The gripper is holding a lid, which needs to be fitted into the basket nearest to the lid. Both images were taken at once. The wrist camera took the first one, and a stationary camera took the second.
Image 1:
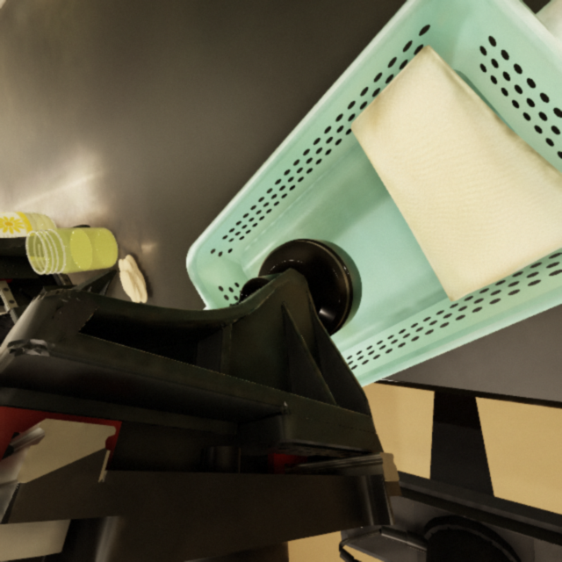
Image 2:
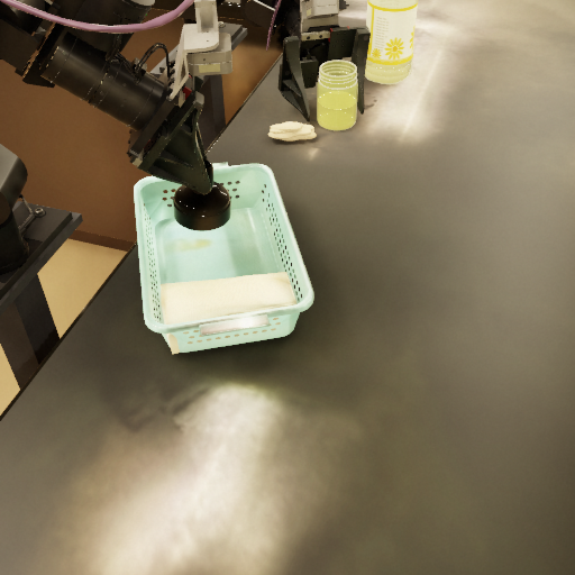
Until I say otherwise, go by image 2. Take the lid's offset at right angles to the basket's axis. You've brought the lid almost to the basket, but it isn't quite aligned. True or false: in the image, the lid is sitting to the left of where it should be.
True
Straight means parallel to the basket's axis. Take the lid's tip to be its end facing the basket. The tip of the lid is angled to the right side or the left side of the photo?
It is angled to the left side.
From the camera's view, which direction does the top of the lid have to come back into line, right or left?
Left
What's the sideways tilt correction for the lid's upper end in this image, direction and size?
Left, 4°
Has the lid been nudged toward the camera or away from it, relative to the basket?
Away from it
